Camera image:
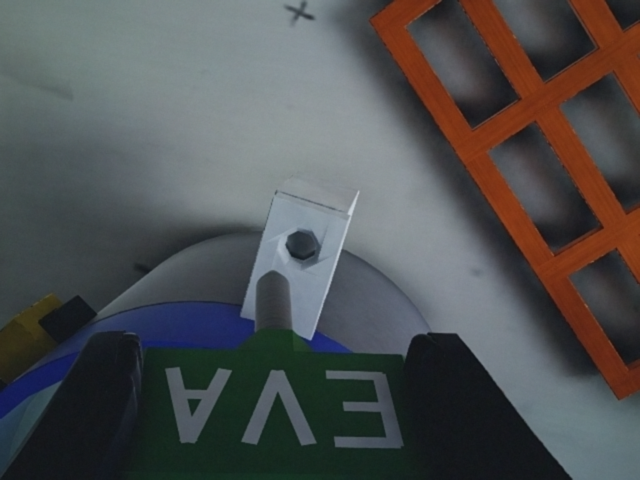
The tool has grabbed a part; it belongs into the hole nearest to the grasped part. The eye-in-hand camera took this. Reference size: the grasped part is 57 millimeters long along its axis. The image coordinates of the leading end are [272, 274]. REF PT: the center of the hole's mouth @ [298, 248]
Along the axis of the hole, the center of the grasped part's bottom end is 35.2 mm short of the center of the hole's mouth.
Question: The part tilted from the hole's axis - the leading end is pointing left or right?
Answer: left
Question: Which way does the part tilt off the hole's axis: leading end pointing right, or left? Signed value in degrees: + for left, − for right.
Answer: 12
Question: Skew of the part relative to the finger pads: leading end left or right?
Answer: right
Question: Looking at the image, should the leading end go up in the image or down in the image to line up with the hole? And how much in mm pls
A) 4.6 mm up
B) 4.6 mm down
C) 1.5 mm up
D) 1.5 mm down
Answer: B
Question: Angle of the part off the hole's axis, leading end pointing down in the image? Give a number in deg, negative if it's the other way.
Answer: -10
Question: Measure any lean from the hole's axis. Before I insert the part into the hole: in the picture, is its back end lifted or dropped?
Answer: Dropped
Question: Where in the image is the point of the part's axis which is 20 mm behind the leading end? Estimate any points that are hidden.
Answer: [273, 334]
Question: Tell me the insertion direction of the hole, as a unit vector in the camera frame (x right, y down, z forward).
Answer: [0.14, -0.24, 0.96]
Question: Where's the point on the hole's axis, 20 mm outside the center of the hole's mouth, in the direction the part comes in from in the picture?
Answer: [281, 274]
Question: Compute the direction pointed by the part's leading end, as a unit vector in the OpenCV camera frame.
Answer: [-0.07, -0.42, 0.91]
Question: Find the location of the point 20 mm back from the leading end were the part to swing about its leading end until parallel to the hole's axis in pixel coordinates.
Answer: [246, 312]
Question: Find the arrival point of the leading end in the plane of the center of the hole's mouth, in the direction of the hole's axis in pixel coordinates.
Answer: [304, 229]
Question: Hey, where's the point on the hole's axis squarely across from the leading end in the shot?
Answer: [265, 298]
